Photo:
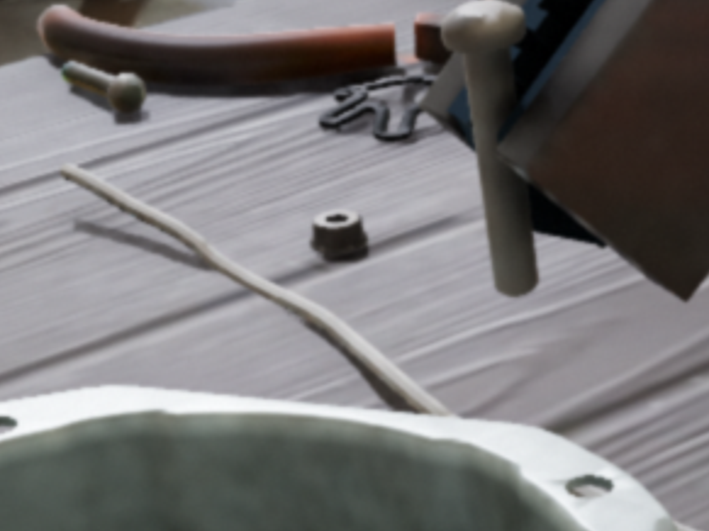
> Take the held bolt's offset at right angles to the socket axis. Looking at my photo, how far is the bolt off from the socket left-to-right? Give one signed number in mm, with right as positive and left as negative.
-6 mm
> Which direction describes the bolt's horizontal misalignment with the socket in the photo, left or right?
Left
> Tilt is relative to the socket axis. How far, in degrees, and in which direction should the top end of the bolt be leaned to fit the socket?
4° to the right
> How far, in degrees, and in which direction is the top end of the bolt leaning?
4° to the left
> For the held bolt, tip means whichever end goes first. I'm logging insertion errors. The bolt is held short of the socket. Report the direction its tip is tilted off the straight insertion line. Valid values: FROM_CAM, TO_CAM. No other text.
FROM_CAM
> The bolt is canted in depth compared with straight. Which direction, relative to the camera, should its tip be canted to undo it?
Toward the camera
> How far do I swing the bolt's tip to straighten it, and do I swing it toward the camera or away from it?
4°, toward the camera
